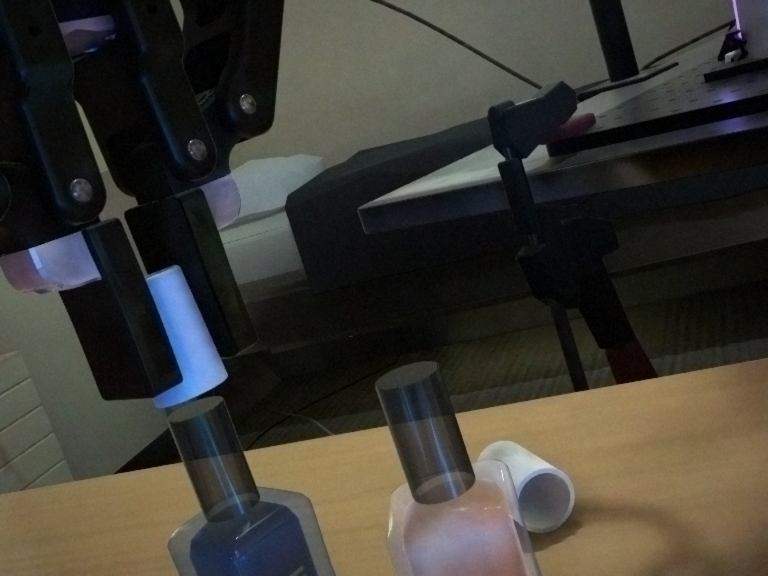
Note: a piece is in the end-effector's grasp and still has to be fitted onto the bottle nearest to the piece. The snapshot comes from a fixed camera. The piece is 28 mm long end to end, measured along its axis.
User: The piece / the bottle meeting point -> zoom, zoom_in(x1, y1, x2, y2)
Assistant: zoom_in(110, 310, 270, 470)
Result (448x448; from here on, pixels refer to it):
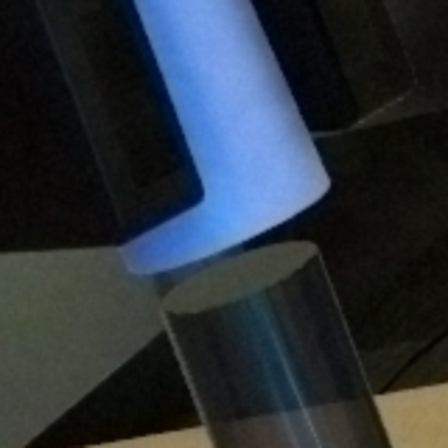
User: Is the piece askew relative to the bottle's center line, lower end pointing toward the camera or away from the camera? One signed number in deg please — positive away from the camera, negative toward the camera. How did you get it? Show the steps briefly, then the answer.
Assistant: If it were straight, the piece would be seen about 76° from end-on
It's seen about 81° from end-on
Its upper end leans 81 - 76 = 5° away from the camera, so its lower end points toward the camera
Answer: -5
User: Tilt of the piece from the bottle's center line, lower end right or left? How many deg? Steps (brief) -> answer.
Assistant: Lower end at [231, 227]
10 mm back along its center line: [181, 113]
If it were straight, that would be at [187, 113]
The difference has a component of 5.5 px left
At about 12.93 px/mm, that's 5.5 / 12.93 = 0.4 mm
Its upper end leans asin(0.4 / 10) = 2° that way, so its lower end points right
Answer: 2° right
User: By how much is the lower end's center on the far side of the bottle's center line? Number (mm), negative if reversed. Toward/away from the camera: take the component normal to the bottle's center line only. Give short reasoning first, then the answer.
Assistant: Lower end at [231, 227], bottle at [237, 276]
Gap along the axis ≈ 3.4 mm
Pushed straight on, it lands at [246, 266]
Its miss has a component of 5.4 px away from the camera
Scale that way ≈ 3.15 px/mm
Offset = 5.4 / 3.15 = 1.7 mm
Answer: +1.7
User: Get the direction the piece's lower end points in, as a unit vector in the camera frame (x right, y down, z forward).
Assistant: [0.37, 0.92, 0.14]
